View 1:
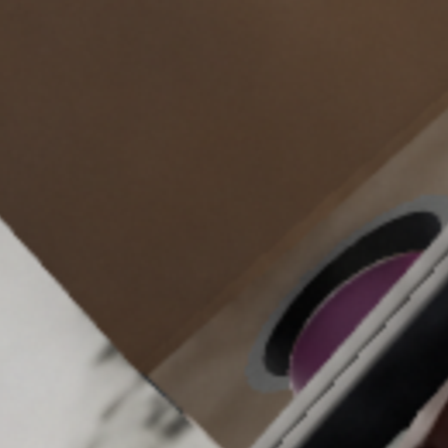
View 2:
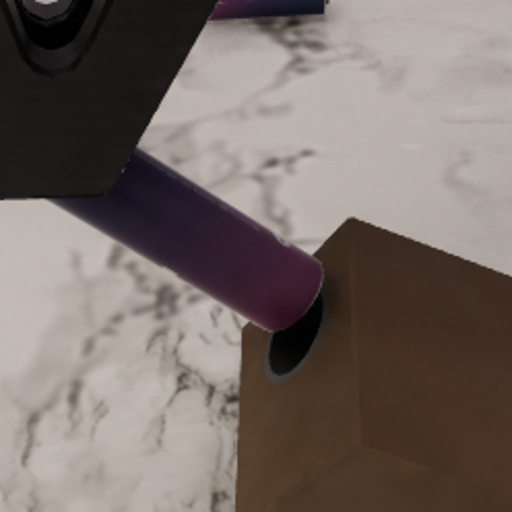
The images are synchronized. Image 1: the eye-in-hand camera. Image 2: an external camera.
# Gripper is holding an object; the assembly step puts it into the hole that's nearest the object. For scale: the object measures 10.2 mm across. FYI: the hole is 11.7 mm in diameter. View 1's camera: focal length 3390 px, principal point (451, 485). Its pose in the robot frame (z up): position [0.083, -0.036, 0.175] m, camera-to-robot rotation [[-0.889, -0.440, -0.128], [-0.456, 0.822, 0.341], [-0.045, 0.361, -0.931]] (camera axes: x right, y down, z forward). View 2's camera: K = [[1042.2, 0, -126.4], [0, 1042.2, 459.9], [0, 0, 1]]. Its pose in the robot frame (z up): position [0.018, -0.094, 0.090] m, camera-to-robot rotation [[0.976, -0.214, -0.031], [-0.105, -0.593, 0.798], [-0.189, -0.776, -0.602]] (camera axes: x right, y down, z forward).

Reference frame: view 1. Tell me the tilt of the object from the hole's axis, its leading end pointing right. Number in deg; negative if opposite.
2
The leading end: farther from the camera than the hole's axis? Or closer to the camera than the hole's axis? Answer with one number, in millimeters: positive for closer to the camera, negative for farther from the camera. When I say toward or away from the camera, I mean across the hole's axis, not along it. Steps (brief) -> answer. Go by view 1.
View 1: leading end at (367, 320), hole at (353, 294)
View 2: leading end at (295, 297), hole at (295, 331)
Let g be the gap along the axis, d the offset away from view 1's camera, and s the offset to the right in view 1
s ≈ -0.4 mm
In view 1 it looks 1.4 mm out along the axis: 0.94 g + 0.33 d = 1.4
In view 2 it looks -3.8 mm across the axis (down is positive): 0.74 d + 0.67 s = -3.8
Solving: g = 3.2 mm, d = -4.8 mm
Answer: 4.8
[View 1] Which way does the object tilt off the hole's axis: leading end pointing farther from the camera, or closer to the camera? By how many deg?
Farther, 11 degrees
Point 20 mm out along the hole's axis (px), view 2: (151, 280)
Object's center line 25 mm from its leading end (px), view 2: (131, 197)
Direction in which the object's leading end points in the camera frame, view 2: [0.87, 0.43, 0.25]
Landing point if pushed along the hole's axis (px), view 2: (318, 306)
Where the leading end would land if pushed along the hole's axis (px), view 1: (325, 275)
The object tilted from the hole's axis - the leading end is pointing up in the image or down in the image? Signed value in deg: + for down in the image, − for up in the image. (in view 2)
10
